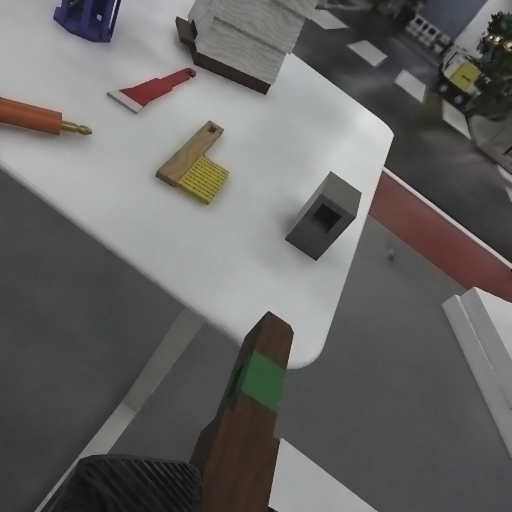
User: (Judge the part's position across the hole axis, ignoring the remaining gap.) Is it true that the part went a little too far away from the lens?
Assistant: No

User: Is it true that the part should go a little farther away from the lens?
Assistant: Yes

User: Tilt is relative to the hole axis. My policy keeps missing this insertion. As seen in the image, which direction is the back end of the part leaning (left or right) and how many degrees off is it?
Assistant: Right, 4 degrees

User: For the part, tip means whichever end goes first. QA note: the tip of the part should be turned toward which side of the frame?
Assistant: Right

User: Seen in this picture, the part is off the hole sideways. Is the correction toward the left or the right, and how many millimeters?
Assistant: Toward the right, 6 mm

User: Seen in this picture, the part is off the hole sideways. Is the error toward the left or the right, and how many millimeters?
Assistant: Toward the left, 6 mm

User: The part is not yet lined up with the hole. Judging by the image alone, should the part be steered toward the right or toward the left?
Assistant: Toward the right

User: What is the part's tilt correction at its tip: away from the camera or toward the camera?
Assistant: The tip needs 7° toward the camera.

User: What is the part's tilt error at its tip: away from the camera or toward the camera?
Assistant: The tip is off by 7° away from the camera.
